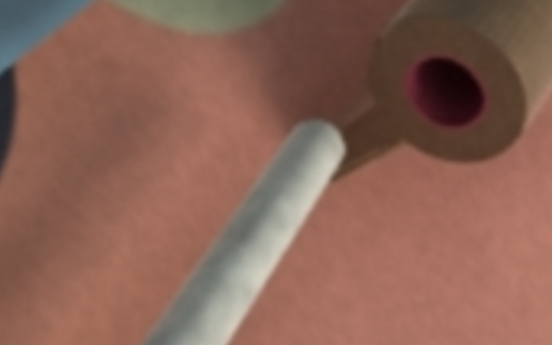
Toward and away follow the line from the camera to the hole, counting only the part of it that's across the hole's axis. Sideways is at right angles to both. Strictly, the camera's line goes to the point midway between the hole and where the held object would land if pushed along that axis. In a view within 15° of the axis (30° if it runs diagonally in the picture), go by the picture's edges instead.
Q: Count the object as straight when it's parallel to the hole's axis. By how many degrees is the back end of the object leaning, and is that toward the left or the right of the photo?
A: 3°, toward the right.
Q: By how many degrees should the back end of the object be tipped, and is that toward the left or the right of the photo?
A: 3°, toward the left.
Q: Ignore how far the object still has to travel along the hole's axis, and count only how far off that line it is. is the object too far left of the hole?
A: yes
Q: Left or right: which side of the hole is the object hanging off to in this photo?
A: left
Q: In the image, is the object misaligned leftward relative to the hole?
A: Yes
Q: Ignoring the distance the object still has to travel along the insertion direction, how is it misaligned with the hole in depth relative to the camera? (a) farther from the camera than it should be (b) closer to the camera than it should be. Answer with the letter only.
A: a
